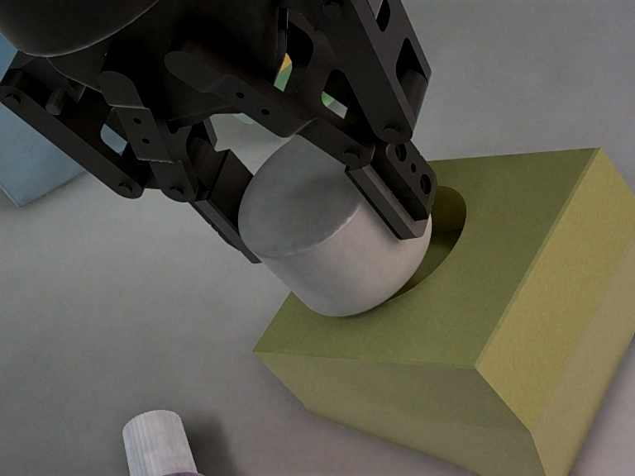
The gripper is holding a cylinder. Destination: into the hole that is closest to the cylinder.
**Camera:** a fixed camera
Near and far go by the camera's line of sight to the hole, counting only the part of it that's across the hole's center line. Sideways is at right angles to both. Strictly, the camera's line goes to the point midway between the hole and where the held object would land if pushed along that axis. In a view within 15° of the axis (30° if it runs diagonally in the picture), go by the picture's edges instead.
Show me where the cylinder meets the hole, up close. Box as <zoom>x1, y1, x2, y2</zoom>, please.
<zoom>250, 110, 570, 430</zoom>
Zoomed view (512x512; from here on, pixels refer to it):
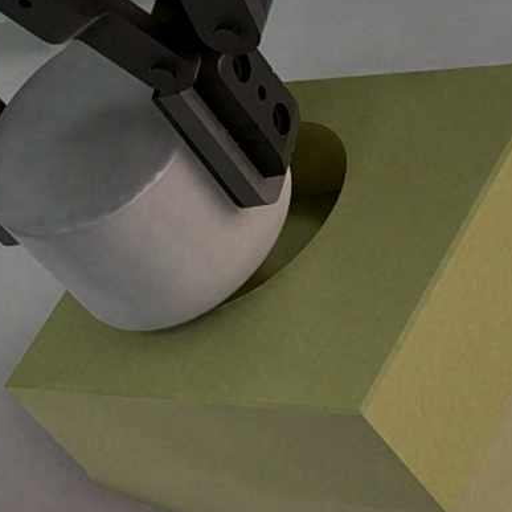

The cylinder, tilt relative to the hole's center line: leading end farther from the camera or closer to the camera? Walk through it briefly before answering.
If it were straight, the cylinder would be seen about 60° from end-on
It's seen about 49° from end-on
Its tail end leans 60 - 49 = 11° closer to the camera, so its leading end points farther from the camera
So: farther

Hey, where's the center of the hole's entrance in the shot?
(237, 215)

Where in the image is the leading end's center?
(182, 226)

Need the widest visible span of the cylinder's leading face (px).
253

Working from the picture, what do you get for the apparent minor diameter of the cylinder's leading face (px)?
165

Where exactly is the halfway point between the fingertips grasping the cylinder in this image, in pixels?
(142, 183)

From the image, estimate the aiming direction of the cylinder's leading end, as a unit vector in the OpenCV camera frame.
[0.53, 0.56, 0.63]

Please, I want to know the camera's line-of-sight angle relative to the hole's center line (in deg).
59

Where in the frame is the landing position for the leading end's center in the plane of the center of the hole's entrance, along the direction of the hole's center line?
(199, 246)

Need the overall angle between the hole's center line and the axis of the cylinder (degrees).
11
